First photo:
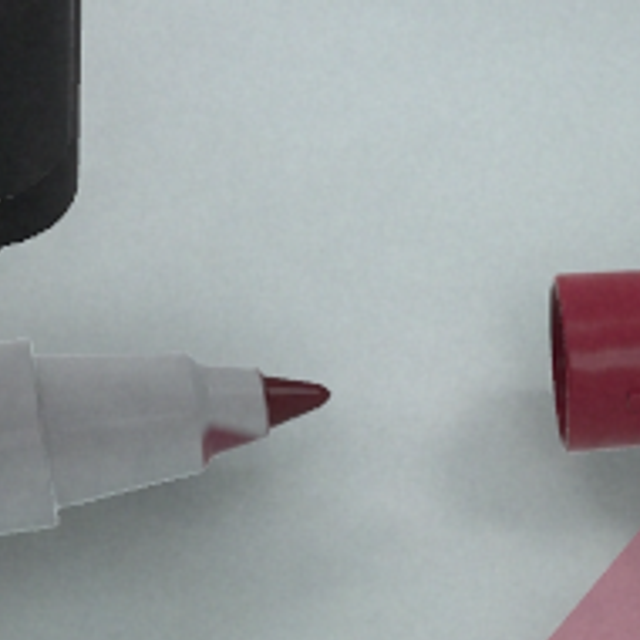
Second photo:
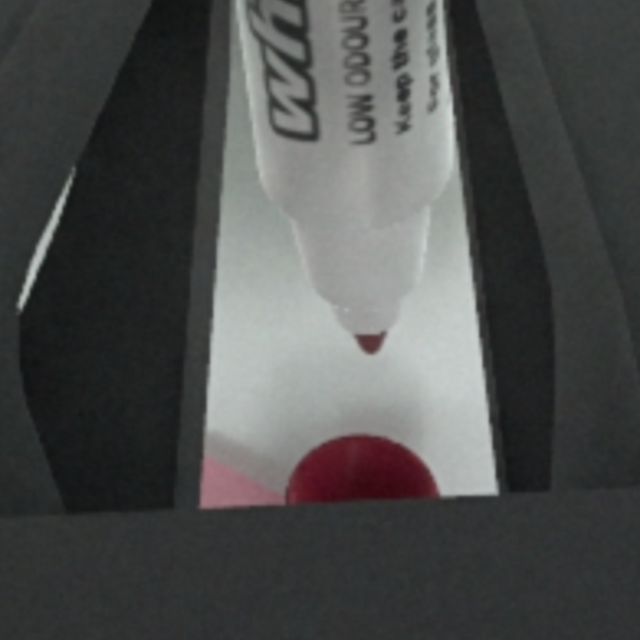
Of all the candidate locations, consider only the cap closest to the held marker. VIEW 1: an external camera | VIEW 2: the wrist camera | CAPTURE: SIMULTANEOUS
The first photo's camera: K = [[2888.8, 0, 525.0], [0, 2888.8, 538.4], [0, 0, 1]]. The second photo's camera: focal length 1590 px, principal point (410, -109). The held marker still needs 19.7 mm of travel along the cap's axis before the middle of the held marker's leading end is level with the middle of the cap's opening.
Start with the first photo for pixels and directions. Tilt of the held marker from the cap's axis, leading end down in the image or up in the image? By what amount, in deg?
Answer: 4° up
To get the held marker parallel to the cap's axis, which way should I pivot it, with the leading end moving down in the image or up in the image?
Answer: down
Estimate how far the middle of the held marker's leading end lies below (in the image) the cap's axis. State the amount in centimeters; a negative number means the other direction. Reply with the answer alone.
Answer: +0.13
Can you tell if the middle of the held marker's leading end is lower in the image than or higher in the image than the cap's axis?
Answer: lower
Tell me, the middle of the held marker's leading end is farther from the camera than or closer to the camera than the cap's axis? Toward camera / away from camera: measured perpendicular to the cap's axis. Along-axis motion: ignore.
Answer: farther
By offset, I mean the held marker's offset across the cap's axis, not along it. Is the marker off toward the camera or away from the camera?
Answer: away from the camera
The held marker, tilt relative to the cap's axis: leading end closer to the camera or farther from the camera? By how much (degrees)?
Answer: 5° farther
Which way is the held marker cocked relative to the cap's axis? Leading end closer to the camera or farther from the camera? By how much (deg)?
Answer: 5° farther
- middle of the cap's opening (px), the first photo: (558, 363)
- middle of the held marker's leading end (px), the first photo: (333, 393)
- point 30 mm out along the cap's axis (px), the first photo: (212, 385)
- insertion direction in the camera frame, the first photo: [1.00, -0.07, 0.07]
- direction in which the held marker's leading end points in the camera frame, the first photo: [0.98, -0.14, 0.14]
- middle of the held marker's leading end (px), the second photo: (371, 353)
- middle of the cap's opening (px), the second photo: (362, 498)
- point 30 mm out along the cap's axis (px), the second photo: (378, 294)
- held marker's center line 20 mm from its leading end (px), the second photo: (359, 204)
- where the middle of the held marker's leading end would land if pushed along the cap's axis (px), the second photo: (362, 481)
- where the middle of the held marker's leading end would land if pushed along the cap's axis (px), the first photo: (558, 379)
